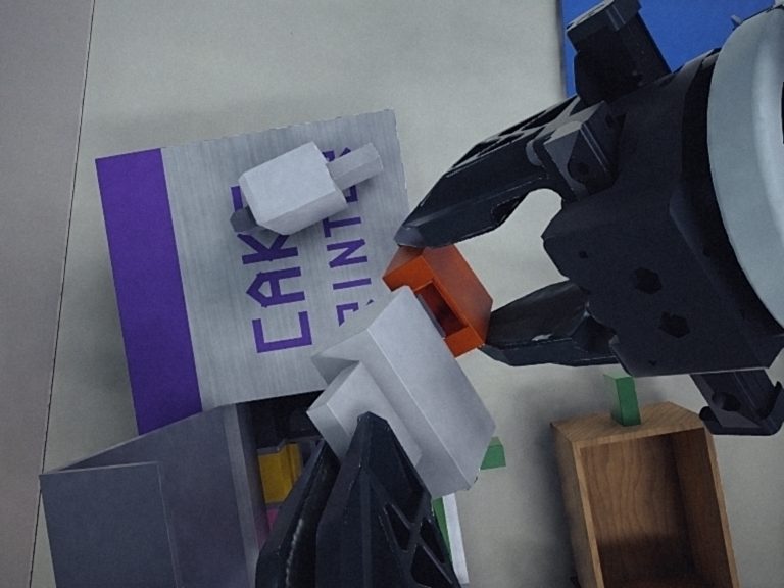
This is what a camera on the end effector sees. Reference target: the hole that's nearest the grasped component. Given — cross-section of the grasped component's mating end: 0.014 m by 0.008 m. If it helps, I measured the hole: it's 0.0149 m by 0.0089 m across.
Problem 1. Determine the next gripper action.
Swing the grasped component's tail end 8° to the right, pivoting on its leading end. Move the grasped component 2 mm to the right. Then slide it straight in.
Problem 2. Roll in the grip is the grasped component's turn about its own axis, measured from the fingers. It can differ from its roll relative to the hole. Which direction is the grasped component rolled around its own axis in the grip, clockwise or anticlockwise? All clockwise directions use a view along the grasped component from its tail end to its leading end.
clockwise
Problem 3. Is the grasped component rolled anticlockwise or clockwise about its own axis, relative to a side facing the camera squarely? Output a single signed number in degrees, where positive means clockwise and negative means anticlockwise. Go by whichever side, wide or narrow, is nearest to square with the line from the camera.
24
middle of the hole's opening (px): (433, 310)
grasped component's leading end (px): (424, 315)
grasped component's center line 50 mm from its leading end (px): (352, 411)
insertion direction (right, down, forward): [0.23, -0.45, 0.86]
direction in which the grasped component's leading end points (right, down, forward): [0.35, -0.38, 0.85]
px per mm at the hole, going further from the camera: 3.1
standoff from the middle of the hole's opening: 4 mm
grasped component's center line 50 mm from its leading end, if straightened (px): (380, 428)
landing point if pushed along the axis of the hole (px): (427, 309)
